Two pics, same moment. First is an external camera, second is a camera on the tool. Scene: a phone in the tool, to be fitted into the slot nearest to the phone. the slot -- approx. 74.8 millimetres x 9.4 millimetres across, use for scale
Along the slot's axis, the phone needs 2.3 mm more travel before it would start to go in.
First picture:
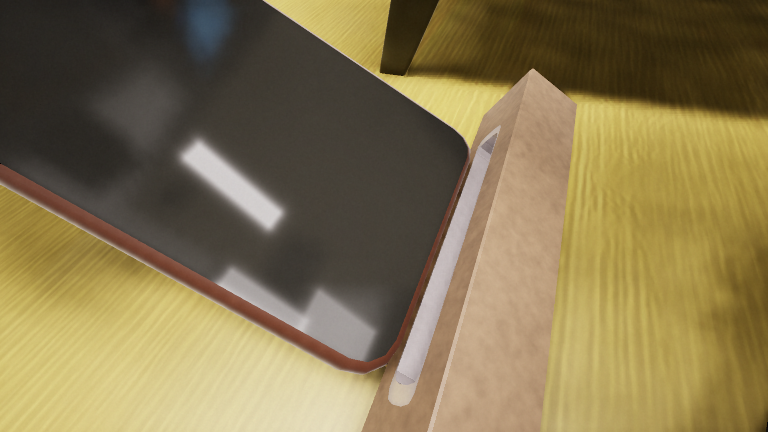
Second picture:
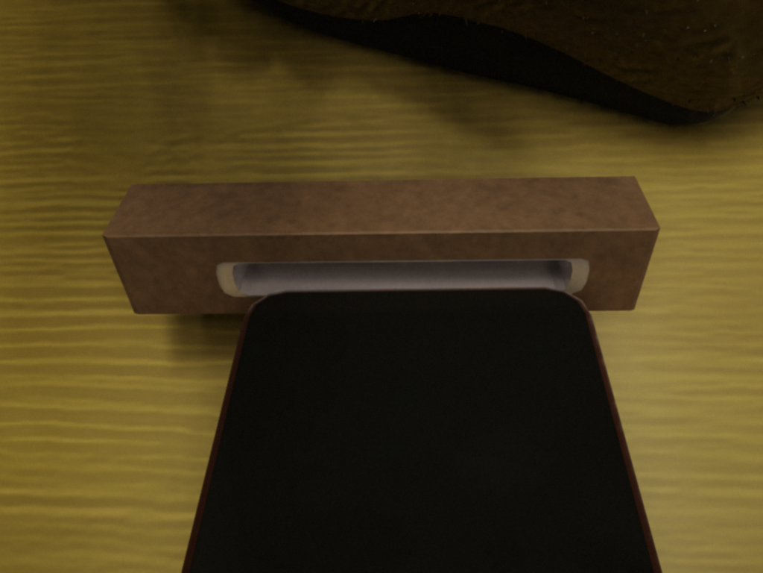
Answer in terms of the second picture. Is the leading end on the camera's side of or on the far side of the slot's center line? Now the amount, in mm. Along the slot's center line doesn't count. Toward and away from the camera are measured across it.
Far side, 3.8 mm

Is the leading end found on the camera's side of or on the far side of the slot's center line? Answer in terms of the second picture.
Far side

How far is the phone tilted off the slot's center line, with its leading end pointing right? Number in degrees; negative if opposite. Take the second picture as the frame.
0

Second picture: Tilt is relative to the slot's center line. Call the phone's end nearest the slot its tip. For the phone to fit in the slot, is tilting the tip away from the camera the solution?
Yes

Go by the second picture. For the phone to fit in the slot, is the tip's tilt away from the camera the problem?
No
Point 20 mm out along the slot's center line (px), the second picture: (400, 344)
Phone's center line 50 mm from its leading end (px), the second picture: (416, 513)
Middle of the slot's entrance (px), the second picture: (400, 278)
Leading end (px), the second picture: (414, 297)
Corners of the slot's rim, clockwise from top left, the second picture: (229, 263), (574, 260), (567, 292), (238, 295)
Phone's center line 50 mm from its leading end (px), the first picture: (263, 132)
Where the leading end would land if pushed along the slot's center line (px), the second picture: (414, 290)
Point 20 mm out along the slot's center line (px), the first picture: (391, 186)
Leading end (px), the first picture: (437, 240)
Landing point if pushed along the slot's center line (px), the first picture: (444, 245)
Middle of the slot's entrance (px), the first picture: (456, 230)
